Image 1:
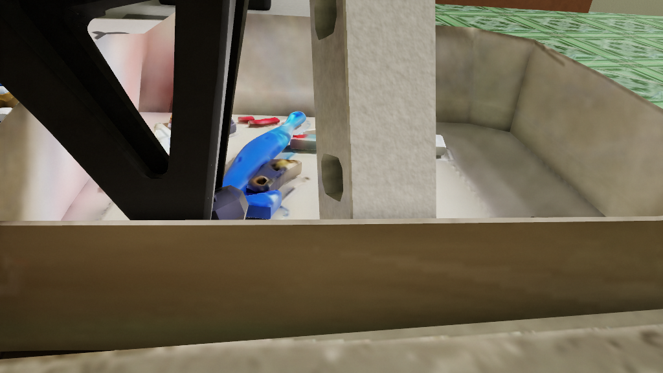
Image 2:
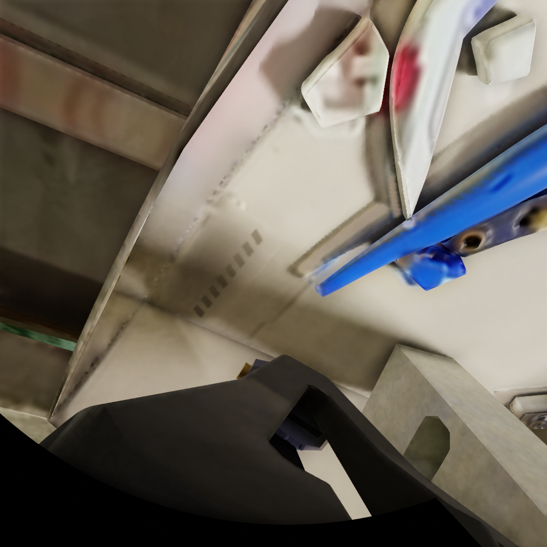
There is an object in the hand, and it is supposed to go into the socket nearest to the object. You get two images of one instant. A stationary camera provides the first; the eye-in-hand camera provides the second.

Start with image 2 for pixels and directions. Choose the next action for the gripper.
Swing the object's back end 21° toward the bottom of the picture and 7° toward the viewer, pivoting on its leading end. Move the object 0.5 cm toward the viewer. Then slide it straight in.
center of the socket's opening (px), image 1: [331, 176]
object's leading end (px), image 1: [243, 202]
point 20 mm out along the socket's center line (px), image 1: [258, 182]
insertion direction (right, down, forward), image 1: [0.95, -0.09, 0.28]
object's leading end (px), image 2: [332, 432]
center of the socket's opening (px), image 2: [424, 452]
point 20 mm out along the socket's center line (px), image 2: [358, 438]
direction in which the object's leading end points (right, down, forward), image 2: [0.83, 0.56, -0.01]
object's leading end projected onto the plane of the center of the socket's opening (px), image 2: [412, 448]
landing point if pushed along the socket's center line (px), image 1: [335, 193]
